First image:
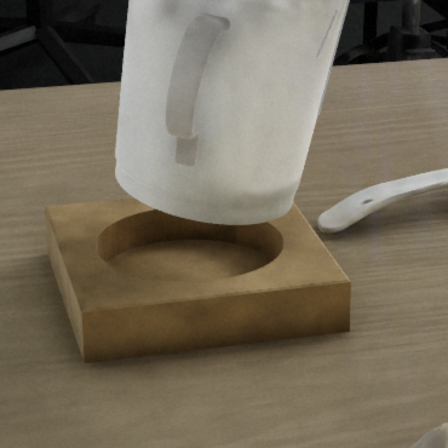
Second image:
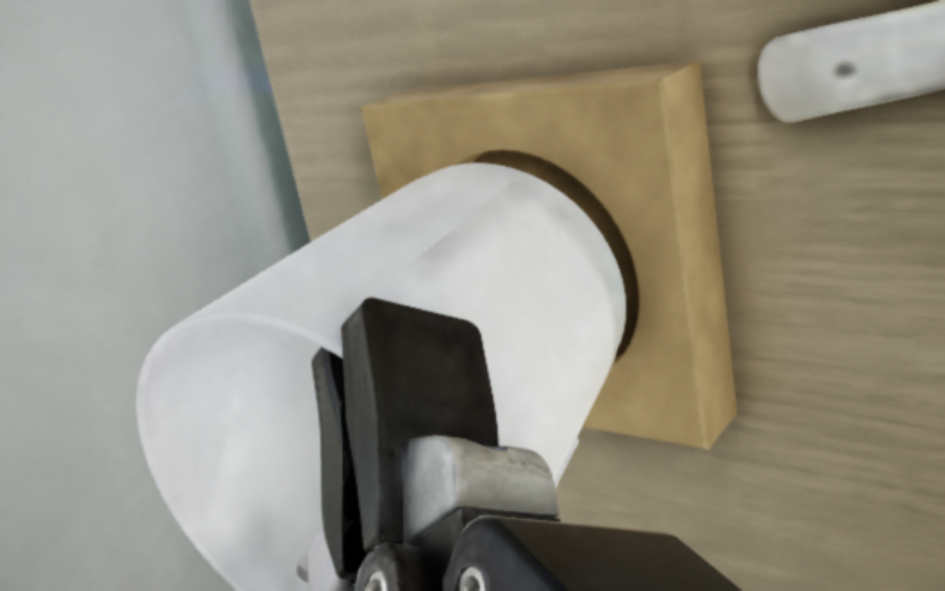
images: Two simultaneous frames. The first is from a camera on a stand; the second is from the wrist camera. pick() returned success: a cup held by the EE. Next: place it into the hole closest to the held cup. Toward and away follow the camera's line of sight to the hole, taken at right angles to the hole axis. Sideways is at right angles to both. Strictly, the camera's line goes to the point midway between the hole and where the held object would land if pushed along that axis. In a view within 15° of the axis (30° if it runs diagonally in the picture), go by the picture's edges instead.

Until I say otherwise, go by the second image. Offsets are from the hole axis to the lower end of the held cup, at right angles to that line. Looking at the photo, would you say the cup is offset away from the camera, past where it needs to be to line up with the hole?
No
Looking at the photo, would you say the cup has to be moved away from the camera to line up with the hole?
Yes
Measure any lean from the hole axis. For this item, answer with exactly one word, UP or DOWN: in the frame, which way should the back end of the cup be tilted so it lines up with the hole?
UP
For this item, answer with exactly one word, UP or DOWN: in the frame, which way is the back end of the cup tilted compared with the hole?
DOWN
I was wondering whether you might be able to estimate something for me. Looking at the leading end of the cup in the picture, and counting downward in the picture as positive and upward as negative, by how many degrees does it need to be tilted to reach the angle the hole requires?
+8°
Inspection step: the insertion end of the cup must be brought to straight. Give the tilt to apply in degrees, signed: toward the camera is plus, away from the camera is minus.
7°
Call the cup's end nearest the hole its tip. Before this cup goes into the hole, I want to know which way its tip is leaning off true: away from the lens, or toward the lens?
Away from the lens
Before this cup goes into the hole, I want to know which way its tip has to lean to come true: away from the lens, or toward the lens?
Toward the lens
